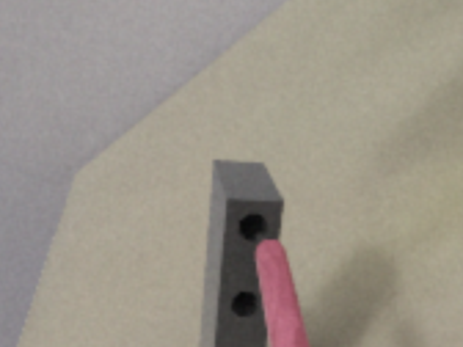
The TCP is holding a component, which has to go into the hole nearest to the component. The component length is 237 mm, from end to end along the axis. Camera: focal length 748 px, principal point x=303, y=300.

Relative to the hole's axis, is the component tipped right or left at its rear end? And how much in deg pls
5 degrees left
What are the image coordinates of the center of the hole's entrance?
x=253, y=227
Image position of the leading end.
x=268, y=243
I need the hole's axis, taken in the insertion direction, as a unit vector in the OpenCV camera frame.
[-0.21, -0.46, 0.86]
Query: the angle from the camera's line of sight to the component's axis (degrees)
25
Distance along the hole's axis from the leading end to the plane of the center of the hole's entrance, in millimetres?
14.3 mm
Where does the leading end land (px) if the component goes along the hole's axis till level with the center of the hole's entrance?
x=261, y=226
